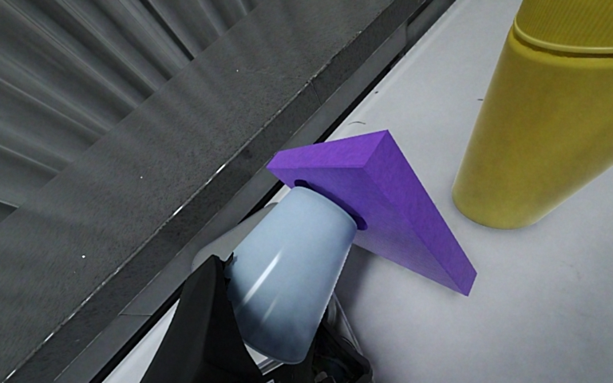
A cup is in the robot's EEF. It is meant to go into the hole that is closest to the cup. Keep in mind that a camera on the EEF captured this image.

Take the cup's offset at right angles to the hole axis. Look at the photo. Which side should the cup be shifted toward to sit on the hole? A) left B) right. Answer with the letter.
B
